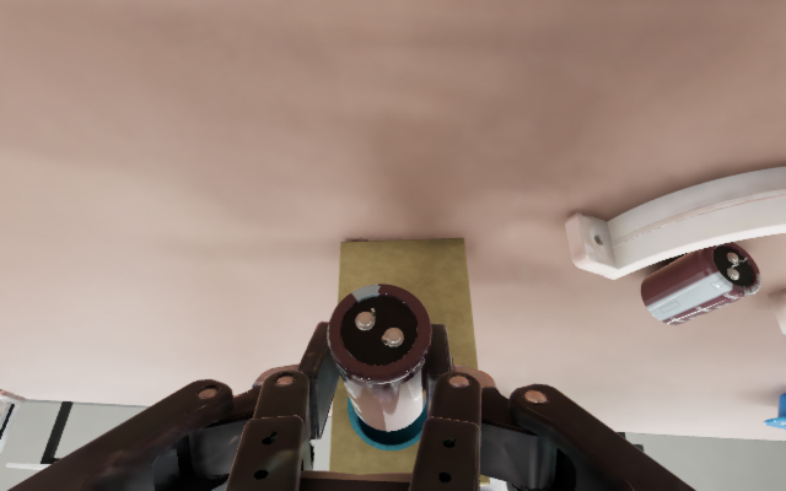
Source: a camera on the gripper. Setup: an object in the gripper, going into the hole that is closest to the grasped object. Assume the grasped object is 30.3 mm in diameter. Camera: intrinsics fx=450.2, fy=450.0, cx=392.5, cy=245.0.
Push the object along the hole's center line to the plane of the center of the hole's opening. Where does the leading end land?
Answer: [390, 397]
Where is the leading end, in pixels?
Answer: [389, 391]
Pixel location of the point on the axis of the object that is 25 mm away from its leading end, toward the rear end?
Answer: [385, 369]
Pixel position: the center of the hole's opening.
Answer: [391, 402]
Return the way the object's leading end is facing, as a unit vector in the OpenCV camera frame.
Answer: [0.04, 0.57, 0.82]
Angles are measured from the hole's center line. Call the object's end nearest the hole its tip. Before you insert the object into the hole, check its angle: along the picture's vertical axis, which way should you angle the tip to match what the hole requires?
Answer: Up
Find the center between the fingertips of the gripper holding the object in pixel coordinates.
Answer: [387, 350]
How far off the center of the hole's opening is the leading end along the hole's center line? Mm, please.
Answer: Can't tell exactly from nearly end-on: about 2 to 23 mm. A look from the side would settle it.
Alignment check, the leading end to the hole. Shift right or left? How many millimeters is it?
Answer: 0 mm
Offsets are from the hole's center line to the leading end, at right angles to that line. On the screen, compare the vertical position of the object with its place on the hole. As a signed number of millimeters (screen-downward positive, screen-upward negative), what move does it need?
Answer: +2 mm
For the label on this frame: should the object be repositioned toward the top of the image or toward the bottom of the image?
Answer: Bottom
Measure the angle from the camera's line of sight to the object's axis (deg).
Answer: 17
